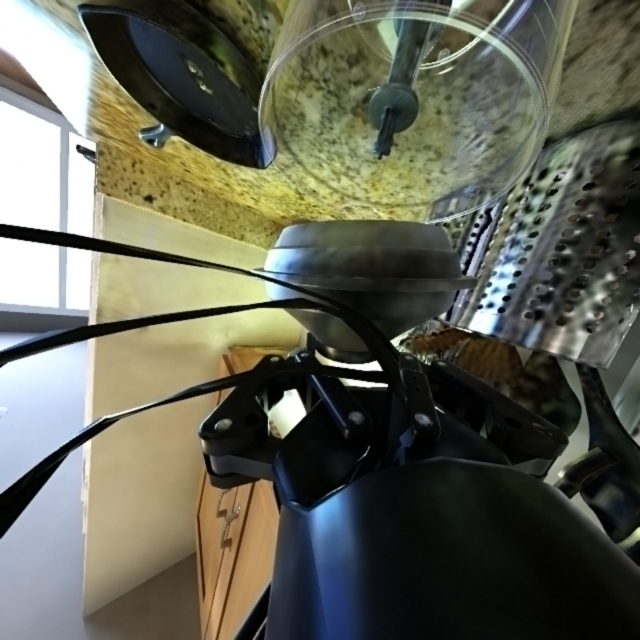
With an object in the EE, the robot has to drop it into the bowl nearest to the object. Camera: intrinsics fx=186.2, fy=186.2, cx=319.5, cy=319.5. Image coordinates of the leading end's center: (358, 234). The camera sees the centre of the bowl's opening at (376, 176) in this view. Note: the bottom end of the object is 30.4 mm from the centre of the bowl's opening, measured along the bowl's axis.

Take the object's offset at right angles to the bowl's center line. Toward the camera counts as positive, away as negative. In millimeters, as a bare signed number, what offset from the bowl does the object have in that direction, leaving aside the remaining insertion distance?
-12.3

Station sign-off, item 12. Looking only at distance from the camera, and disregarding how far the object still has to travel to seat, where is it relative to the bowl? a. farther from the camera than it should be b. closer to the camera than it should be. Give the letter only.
a

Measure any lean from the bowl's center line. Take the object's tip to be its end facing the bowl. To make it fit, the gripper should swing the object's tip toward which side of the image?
Right

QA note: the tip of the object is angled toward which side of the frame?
Left

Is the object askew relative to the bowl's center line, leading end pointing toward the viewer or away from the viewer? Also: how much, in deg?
Toward, 9.3°

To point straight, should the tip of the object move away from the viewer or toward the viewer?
away

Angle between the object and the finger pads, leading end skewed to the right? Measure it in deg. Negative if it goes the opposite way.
-1.3

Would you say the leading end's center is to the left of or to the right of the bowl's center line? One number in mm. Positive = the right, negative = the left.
-0.9
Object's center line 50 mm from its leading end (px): (352, 305)
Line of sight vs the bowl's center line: 60.5°
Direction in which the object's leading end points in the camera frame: [0.03, -0.95, -0.31]
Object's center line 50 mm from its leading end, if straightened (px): (338, 304)
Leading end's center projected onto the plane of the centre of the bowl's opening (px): (371, 187)
